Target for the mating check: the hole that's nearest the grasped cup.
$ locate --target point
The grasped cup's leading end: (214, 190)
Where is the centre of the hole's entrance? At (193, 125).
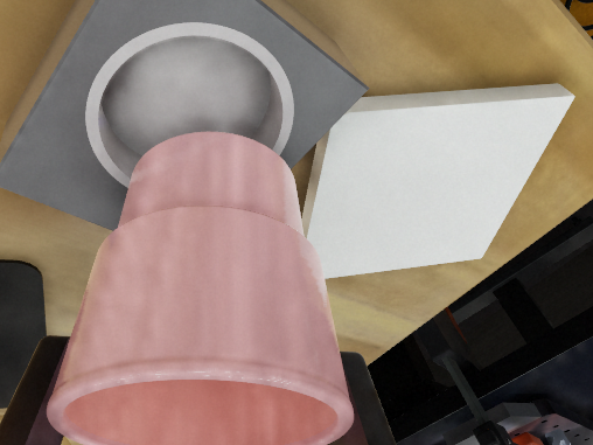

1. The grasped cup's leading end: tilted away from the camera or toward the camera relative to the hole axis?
Toward
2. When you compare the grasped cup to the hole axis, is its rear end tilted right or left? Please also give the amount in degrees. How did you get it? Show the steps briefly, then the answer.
Leading end at (214, 190)
50 mm back along its center line: (206, 356)
If it were straight, that would be at (245, 337)
The difference has a component of 43.8 px left
At about 4.53 px/mm, that's 43.8 / 4.53 = 9.7 mm
Its rear end leans asin(9.7 / 50) = 11° that way, so its leading end points right
=> Left, 11°
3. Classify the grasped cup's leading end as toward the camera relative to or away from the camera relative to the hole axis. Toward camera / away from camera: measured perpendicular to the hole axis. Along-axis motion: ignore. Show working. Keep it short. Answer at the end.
Leading end at (214, 190), hole at (193, 125)
Gap along the axis ≈ 11.0 mm
Pushed straight in, it lands at (209, 167)
Its miss has a component of 44.0 px away from the camera
Scale that way ≈ 2.82 px/mm
Offset = 44.0 / 2.82 = 15.6 mm
=> Away
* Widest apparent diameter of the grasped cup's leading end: 164 px
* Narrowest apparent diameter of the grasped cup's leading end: 109 px
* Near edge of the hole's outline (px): (174, 37)
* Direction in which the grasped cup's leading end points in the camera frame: [-0.01, -0.79, 0.61]
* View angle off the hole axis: 33°
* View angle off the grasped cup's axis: 49°
